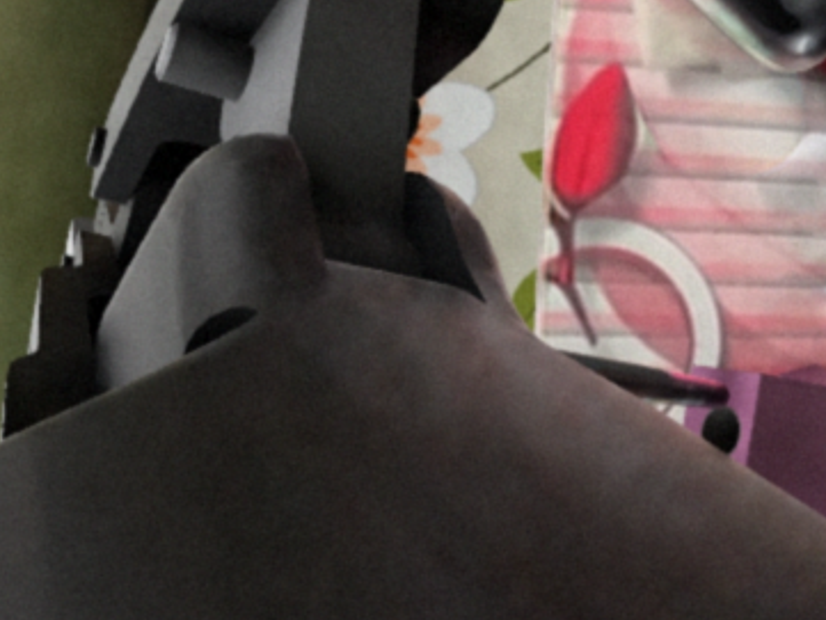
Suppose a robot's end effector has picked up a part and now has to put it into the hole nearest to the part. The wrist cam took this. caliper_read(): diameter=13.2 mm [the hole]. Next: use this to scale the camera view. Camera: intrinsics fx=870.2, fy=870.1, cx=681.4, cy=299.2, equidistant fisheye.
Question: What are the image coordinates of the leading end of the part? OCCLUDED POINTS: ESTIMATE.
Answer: [722, 396]
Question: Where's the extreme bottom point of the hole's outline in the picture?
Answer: [716, 457]
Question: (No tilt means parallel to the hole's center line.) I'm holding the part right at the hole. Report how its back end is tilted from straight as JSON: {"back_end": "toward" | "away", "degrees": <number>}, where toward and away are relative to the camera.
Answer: {"back_end": "away", "degrees": 3}
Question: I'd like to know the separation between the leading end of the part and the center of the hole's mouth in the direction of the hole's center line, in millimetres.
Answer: 0.5 mm
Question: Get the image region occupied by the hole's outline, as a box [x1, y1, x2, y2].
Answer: [702, 407, 739, 457]
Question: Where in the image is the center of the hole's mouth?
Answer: [720, 432]
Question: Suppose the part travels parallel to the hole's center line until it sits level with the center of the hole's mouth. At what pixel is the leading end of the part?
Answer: [724, 396]
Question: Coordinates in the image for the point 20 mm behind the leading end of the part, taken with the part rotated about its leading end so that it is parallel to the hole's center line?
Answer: [668, 387]
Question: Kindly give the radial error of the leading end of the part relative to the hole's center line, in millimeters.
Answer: 9.6 mm
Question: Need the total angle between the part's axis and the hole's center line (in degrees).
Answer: 3°
